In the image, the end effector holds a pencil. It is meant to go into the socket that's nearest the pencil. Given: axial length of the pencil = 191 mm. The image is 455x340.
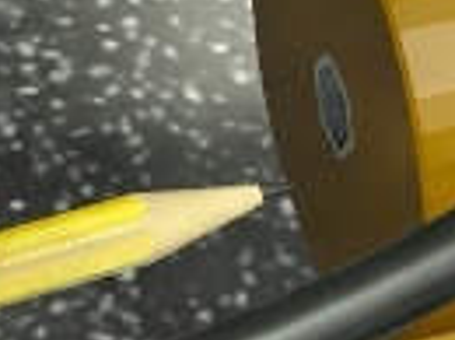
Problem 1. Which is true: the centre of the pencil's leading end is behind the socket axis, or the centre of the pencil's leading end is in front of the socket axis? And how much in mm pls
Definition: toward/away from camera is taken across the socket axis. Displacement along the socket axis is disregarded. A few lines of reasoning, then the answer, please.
Leading end at (293, 185), socket at (333, 106)
Gap along the axis ≈ 5.9 mm
Pushed straight in, it lands at (348, 172)
Its miss has a component of 0.3 px toward the viewer
Scale that way ≈ 2.83 px/mm
Offset = 0.3 / 2.83 = 0.1 mm
Answer: in front, 0.1 mm

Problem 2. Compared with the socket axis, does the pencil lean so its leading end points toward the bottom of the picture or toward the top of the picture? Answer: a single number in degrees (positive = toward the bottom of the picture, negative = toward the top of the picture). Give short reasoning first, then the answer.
Leading end at (293, 185)
20 mm back along its center line: (101, 240)
If it were straight, that would be at (101, 227)
The difference has a component of 12.5 px toward the bottom of the picture
At about 10.2 px/mm, that's 12.5 / 10.2 = 1.2 mm
Its tail end leans asin(1.2 / 20) = 3° that way, so its leading end points toward the top of the picture
Answer: -3

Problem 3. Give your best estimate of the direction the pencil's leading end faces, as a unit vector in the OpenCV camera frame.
[0.93, -0.29, 0.24]
